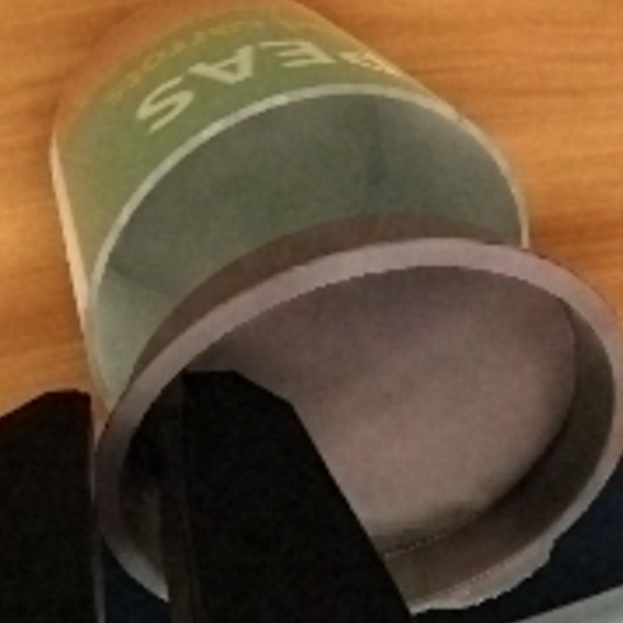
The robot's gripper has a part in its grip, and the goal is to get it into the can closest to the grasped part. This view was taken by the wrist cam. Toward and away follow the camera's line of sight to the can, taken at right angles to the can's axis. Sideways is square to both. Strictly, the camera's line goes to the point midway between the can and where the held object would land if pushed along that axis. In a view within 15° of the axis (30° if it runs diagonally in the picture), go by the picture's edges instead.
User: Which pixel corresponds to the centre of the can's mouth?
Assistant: (324, 313)
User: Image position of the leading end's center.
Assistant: (359, 421)
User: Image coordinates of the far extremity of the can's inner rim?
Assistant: (394, 441)
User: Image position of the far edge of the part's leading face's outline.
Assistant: (422, 536)
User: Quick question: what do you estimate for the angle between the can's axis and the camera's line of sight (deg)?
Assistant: 41
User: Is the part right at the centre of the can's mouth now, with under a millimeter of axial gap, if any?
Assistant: no
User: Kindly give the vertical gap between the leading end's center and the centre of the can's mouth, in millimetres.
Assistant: 13.9
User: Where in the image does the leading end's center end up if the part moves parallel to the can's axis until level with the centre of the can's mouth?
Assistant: (322, 353)
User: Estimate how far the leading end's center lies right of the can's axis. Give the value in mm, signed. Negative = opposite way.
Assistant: -2.9
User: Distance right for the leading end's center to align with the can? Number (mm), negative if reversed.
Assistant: 2.9
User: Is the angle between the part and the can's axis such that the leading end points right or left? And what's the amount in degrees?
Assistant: 7 degrees right
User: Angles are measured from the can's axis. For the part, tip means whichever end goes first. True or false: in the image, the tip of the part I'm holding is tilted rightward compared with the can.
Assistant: True
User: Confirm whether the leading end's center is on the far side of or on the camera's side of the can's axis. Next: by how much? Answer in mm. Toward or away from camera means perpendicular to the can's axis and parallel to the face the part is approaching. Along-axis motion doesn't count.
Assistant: 6.1 mm to the far side
